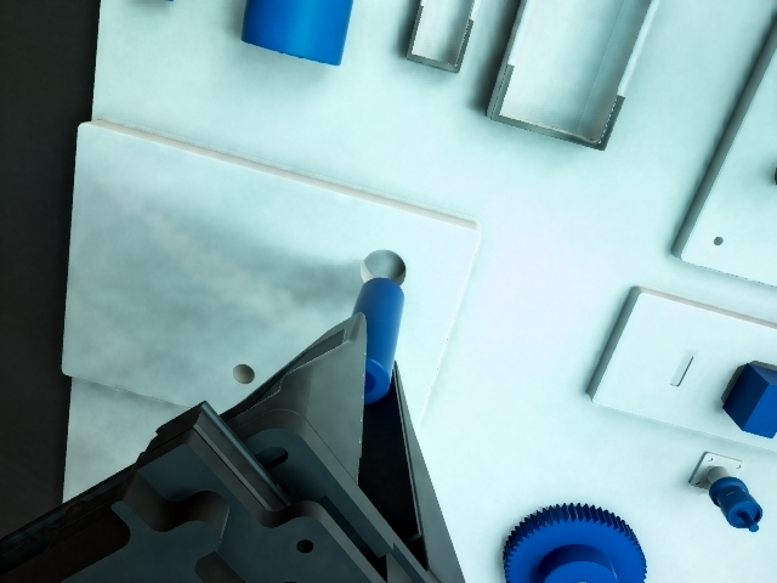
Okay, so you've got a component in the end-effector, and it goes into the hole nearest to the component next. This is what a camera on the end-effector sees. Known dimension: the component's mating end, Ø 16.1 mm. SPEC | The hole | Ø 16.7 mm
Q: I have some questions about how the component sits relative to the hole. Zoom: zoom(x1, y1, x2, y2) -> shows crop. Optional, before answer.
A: zoom(290, 200, 490, 400)
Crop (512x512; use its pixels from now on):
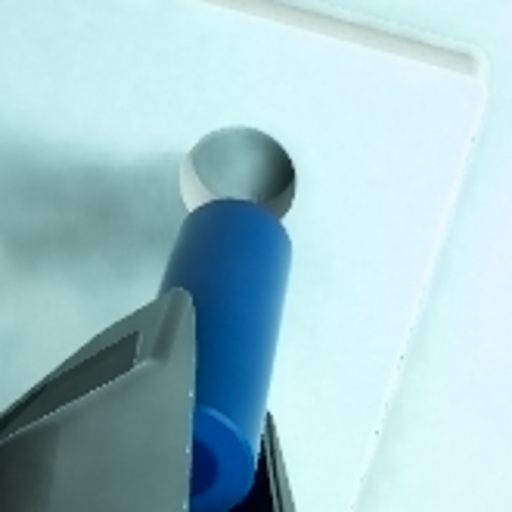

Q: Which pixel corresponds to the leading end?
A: (234, 250)

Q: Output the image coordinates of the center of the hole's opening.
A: (238, 182)

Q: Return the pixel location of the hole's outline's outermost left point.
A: (181, 168)

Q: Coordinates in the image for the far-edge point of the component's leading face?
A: (221, 300)

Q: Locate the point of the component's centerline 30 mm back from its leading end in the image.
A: (203, 368)

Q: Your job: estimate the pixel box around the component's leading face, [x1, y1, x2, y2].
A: [175, 196, 293, 302]

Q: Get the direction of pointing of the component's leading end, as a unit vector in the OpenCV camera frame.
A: [0.11, -0.45, 0.89]

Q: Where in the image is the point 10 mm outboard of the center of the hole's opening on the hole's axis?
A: (232, 205)

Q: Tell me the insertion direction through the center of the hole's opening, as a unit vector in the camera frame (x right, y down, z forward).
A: [0.07, -0.35, 0.93]

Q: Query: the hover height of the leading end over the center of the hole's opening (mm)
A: 19 mm

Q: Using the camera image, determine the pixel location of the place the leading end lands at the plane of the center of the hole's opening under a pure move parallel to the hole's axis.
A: (245, 204)

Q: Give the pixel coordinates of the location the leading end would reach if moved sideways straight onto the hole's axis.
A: (226, 227)

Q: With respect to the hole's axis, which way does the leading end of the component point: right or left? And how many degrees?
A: right, 0.5 degrees

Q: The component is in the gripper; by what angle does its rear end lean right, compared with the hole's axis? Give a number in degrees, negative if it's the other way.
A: -0.5

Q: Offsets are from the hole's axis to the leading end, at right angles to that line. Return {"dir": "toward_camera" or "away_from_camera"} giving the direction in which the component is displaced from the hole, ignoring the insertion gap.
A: {"dir": "away_from_camera"}

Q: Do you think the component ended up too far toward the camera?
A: No

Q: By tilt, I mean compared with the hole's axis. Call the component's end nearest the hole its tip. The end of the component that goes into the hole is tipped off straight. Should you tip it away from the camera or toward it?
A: away

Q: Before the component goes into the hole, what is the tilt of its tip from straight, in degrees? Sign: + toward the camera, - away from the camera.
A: +6.9°
